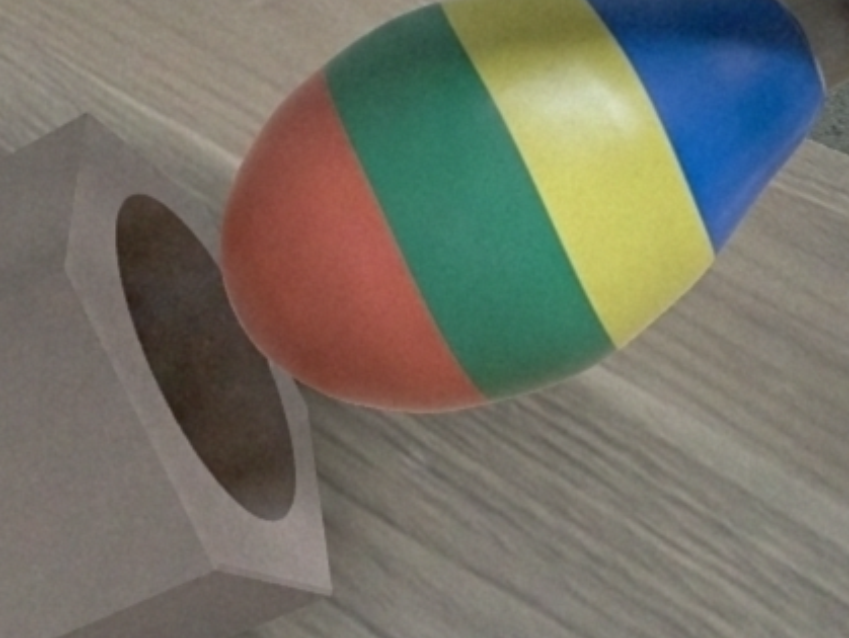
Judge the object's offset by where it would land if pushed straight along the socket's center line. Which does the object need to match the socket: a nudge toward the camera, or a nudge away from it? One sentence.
It needs a nudge away from the camera.
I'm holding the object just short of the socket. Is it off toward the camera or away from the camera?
It's off toward the camera.
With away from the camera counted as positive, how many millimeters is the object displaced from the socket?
-8.1 mm
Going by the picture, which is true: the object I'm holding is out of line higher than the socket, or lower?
higher
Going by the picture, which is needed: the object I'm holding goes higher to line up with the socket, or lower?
lower
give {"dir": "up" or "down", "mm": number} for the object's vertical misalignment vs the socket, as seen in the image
{"dir": "up", "mm": 3.6}
